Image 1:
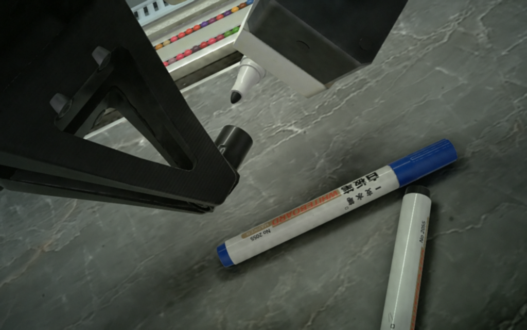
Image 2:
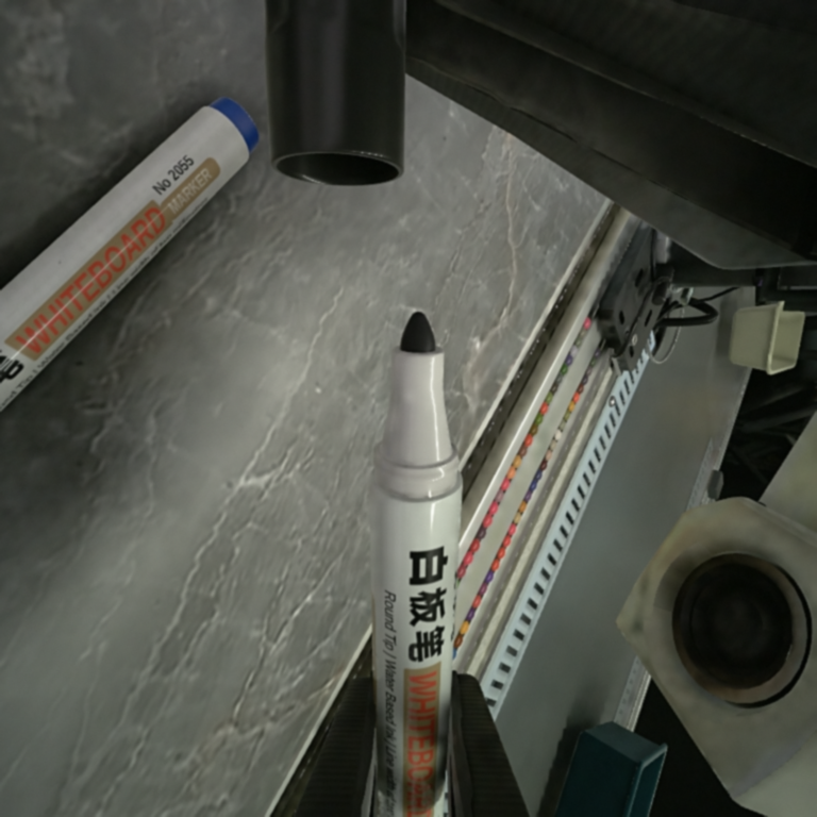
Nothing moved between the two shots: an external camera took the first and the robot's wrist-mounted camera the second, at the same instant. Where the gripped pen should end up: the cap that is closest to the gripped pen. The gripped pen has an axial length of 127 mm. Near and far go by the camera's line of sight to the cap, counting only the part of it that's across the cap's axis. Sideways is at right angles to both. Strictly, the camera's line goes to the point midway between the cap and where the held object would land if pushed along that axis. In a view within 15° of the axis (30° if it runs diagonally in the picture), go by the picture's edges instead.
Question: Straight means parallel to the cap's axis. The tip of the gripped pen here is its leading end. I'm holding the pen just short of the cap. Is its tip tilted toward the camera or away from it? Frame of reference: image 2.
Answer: Toward the camera.
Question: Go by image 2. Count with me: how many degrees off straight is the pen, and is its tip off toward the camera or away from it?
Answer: 6 degrees, toward the camera.
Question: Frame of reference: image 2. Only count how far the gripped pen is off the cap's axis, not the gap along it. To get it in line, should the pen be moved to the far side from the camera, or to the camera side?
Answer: To the camera side, 5 mm.
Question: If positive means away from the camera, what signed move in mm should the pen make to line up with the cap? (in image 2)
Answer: -5 mm
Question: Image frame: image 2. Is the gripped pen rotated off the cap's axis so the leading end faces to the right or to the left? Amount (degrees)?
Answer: left, 1°
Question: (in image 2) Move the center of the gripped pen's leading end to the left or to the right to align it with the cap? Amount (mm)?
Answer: left, 9 mm
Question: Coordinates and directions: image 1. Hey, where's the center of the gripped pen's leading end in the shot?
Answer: (232, 103)
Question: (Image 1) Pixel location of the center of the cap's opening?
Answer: (237, 136)
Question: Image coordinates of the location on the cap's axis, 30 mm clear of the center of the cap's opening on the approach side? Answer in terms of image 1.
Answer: (268, 85)
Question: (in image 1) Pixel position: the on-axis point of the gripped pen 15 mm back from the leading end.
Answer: (245, 80)
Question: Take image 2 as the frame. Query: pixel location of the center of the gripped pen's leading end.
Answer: (418, 311)
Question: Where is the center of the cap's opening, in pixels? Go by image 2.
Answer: (338, 171)
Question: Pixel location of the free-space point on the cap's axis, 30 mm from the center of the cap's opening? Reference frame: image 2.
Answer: (344, 437)
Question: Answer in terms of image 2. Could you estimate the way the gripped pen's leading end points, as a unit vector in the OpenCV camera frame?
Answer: [0.01, -0.94, -0.35]
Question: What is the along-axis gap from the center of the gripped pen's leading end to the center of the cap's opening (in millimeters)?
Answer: 15 mm
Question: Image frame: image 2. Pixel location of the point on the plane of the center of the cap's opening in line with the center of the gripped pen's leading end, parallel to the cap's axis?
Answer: (421, 183)
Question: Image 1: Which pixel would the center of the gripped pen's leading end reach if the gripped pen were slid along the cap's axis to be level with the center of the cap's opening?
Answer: (216, 128)
